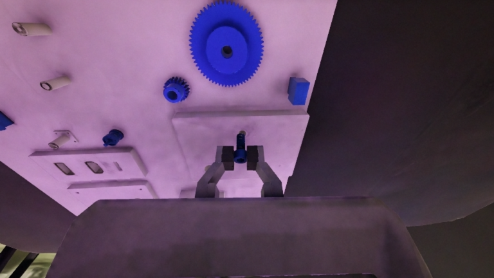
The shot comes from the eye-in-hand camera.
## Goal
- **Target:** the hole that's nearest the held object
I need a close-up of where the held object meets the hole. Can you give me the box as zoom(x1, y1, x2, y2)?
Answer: zoom(200, 70, 300, 170)
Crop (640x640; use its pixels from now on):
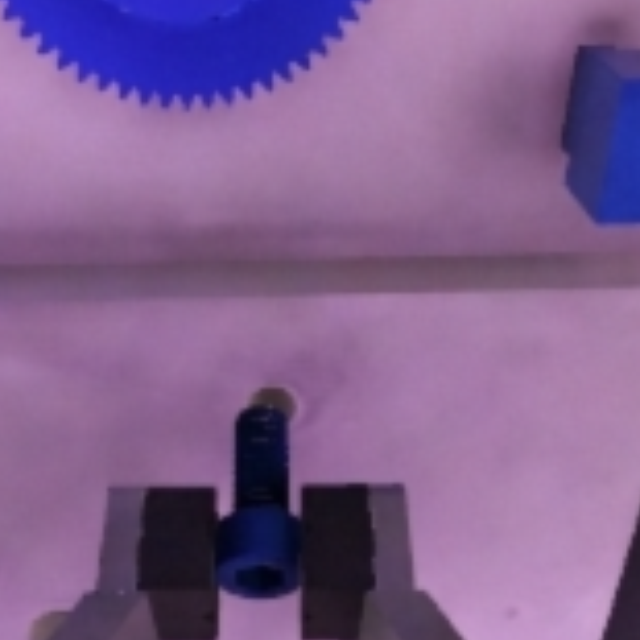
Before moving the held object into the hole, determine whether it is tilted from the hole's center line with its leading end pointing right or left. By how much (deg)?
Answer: 4° right
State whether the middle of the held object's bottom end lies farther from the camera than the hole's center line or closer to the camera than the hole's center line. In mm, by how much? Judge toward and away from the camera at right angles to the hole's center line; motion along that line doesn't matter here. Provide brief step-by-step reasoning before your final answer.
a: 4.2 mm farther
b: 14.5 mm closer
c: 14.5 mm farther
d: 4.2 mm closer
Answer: Leading end at (261, 419), hole at (271, 407)
Gap along the axis ≈ 23.6 mm
Pushed straight in, it lands at (255, 340)
Its miss has a component of 68.8 px closer to the camera
Scale that way ≈ 4.73 px/mm
Offset = 68.8 / 4.73 = 14.5 mm
Final answer: b
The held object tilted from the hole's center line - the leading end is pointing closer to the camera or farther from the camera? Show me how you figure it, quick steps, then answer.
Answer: Leading end at (261, 419)
20 mm back along its center line: (259, 530)
If it were straight, that would be at (267, 505)
The difference has a component of 28.2 px farther from the camera
At about 5.4 px/mm, that's 28.2 / 5.4 = 5.2 mm
Its rear end leans asin(5.2 / 20) = 15° that way, so its leading end points closer to the camera
Final answer: Closer
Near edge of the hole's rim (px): (270, 387)
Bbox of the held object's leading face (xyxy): [234, 402, 288, 436]
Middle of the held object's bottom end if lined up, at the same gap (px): (279, 491)
